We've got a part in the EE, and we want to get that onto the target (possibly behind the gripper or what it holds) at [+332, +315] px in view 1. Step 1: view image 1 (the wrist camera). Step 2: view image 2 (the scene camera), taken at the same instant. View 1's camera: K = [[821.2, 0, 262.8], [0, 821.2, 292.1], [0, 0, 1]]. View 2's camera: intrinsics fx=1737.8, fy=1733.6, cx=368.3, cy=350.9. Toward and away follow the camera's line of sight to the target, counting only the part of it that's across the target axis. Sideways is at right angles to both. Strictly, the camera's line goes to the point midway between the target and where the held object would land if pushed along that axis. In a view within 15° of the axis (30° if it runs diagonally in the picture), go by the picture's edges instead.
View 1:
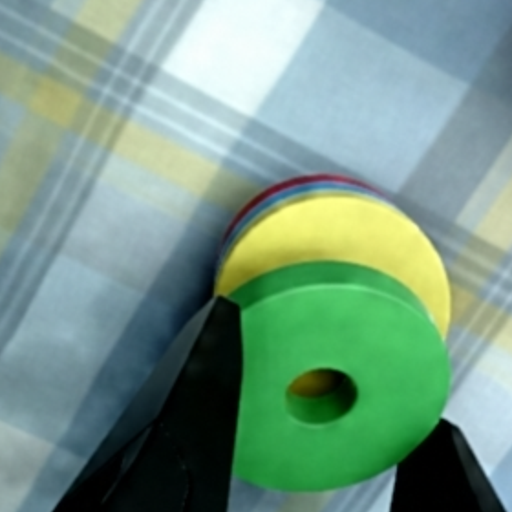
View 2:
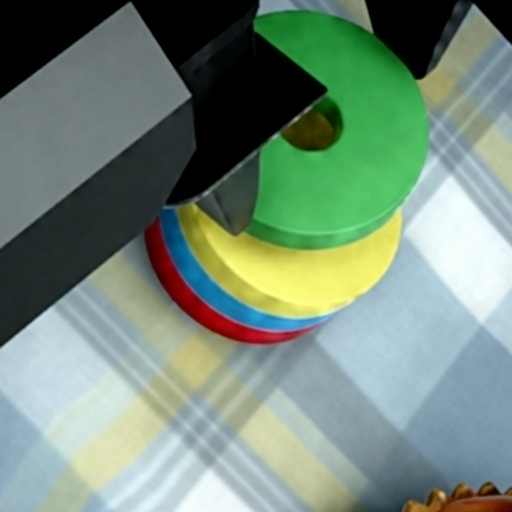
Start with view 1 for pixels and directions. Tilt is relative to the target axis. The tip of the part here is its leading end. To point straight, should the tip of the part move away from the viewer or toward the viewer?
away
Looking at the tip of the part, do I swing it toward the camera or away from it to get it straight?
Away
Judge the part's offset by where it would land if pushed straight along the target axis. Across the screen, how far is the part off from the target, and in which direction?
6 mm to the left
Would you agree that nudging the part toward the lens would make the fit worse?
No
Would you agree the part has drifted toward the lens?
No
